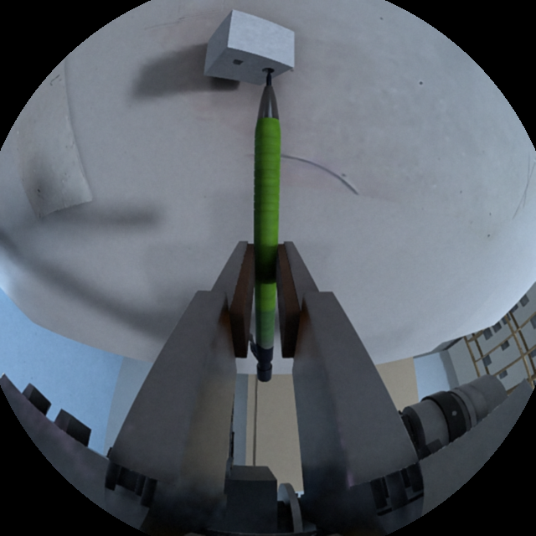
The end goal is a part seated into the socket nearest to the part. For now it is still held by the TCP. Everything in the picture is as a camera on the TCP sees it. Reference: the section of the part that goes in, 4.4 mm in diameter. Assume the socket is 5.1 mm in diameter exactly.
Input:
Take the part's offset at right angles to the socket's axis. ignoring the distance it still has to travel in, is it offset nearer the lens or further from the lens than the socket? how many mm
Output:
nearer the lens, 4.0 mm

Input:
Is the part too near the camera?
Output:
Yes

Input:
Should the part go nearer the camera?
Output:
No
